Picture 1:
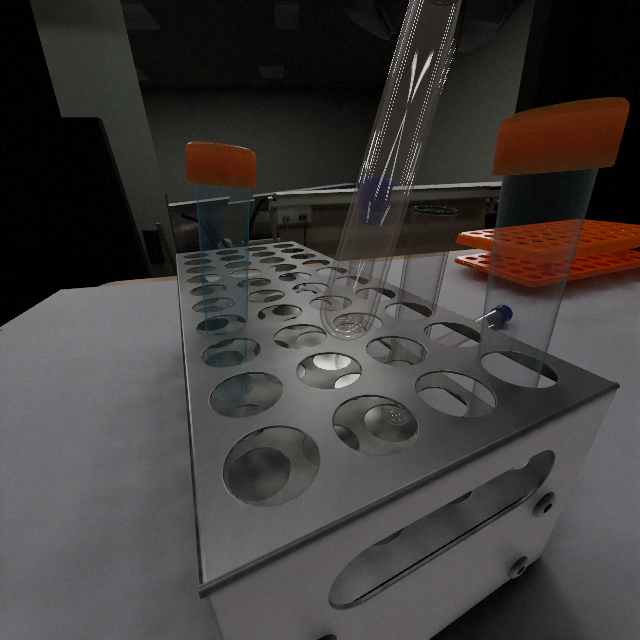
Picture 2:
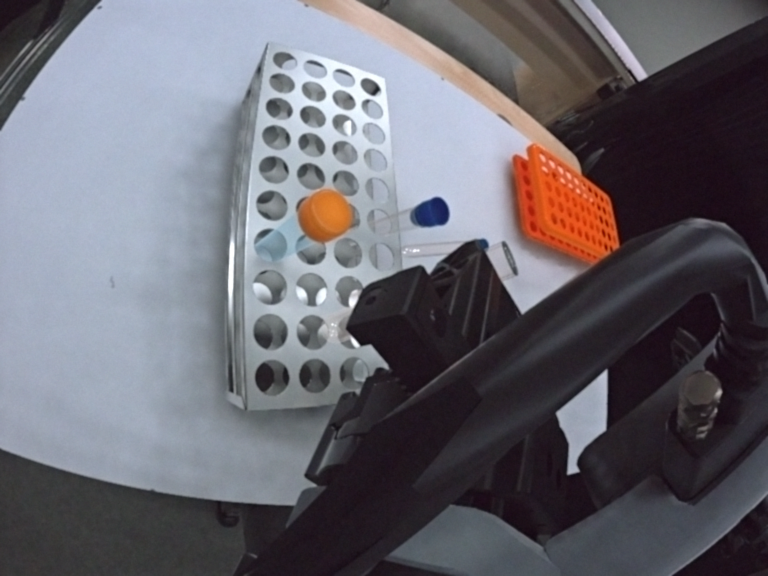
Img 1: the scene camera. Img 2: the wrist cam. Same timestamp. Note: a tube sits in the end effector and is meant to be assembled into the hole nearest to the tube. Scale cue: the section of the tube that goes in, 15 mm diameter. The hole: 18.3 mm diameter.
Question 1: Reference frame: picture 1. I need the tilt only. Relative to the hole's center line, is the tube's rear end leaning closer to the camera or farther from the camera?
Farther
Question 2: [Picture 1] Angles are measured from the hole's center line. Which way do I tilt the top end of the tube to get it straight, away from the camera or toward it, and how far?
Toward the camera, 24 degrees
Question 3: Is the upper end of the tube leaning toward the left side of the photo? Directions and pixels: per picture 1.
No
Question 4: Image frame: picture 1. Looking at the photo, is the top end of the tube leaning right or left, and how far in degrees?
Right, 17°
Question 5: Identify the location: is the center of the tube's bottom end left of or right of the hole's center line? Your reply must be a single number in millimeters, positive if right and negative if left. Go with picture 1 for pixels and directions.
3.1
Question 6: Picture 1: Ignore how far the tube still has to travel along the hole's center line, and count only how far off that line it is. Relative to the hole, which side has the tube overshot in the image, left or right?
Right
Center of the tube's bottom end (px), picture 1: (339, 339)
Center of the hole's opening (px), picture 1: (328, 369)
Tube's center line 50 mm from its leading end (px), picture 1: (392, 161)
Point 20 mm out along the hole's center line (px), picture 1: (327, 304)
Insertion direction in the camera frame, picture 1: [0.04, 0.90, 0.43]
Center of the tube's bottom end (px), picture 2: (325, 332)
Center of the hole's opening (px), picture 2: (313, 332)
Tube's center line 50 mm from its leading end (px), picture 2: (408, 299)
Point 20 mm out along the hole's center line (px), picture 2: (327, 329)
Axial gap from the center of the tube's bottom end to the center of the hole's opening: 9.3 mm
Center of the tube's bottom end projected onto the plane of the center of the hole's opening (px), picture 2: (318, 334)
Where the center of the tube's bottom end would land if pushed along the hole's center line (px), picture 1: (339, 367)
